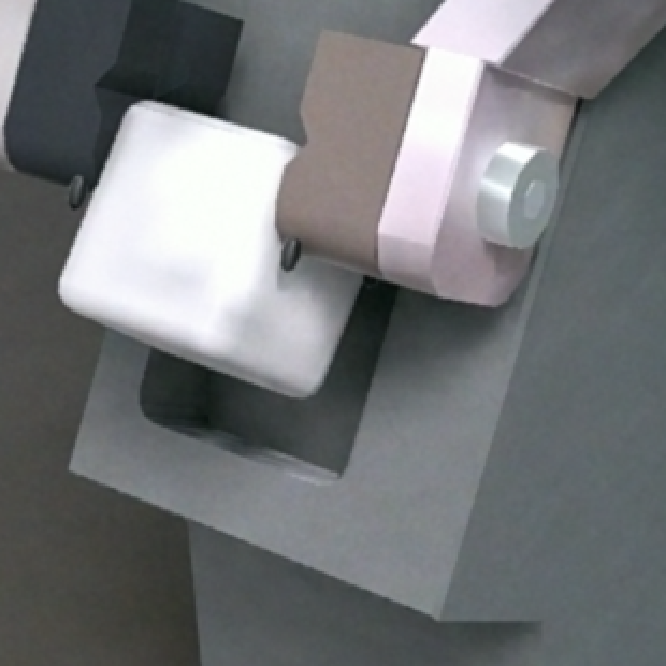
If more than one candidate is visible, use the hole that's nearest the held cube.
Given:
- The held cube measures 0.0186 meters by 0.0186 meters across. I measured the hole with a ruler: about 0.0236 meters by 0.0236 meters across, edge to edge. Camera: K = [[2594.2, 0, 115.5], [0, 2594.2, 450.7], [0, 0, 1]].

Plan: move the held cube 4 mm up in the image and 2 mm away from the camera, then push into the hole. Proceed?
No. That move goes the wrong way. Tilt the held cube's rear end 9.6° down in the image, pivoting on its leading end. Move the held cube 4 mm down in the image and 2 mm away from the camera. Then slide it straight in.
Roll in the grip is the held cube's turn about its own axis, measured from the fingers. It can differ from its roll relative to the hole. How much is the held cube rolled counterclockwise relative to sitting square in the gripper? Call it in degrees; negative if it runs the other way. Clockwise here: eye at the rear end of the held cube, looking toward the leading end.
-1.4
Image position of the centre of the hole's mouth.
(268,325)
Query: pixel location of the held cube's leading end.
(279,279)
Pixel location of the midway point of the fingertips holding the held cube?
(225,232)
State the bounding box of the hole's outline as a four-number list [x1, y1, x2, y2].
[132, 164, 416, 493]
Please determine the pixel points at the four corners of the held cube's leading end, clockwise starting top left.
(237,157), (402,206), (323,408), (162,350)
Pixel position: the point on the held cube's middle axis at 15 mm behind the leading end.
(187,231)
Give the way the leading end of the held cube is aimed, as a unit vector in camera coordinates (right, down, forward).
[0.55, 0.21, 0.81]
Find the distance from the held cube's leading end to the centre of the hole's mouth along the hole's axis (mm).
3 mm
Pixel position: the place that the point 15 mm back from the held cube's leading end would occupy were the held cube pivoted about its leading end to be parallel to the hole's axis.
(178,261)
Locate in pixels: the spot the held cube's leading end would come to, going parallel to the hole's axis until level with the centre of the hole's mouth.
(299,283)
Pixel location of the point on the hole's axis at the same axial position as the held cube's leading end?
(248,322)
